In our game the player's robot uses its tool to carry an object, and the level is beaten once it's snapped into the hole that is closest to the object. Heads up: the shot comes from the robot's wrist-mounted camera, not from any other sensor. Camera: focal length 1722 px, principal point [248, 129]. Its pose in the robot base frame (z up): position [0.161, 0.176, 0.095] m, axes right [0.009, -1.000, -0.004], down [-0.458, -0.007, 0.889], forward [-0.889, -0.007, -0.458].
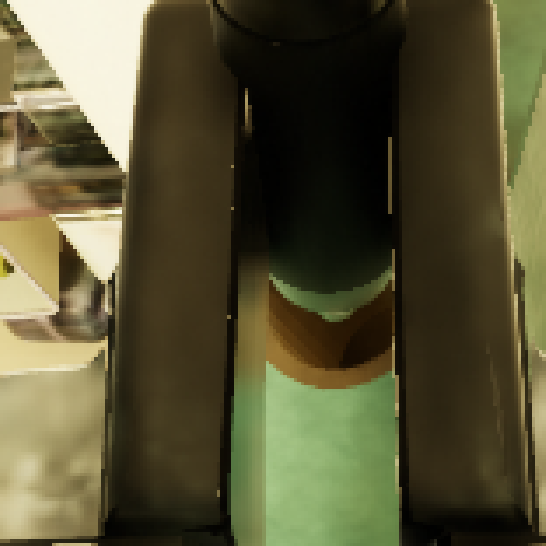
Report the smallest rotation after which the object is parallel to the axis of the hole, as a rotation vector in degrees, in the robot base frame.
[2, -7, 15]
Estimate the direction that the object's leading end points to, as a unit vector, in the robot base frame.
[-0.99, -0.10, 0.12]
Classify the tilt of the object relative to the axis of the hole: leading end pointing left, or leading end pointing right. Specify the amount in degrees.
left, 15°
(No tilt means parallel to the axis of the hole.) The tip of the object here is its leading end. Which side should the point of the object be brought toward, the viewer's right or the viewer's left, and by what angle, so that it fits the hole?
The viewer's right, 15°
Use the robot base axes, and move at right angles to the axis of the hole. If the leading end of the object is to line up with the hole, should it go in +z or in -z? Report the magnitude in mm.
-z, 2.5 mm
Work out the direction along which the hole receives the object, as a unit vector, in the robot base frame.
[-0.94, -0.35, 0.00]
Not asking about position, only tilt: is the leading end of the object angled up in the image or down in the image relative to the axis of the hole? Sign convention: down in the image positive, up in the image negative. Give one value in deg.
+7
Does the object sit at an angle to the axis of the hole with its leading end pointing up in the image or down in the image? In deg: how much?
down, 7°
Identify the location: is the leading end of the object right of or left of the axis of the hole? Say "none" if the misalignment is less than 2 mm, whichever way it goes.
none
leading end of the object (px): [336, 308]
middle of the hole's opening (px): [341, 292]
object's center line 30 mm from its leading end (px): [316, 97]
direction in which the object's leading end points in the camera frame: [0.09, 0.56, 0.82]
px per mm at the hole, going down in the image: 11.2
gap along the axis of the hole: 2.7 mm
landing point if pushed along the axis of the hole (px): [346, 319]
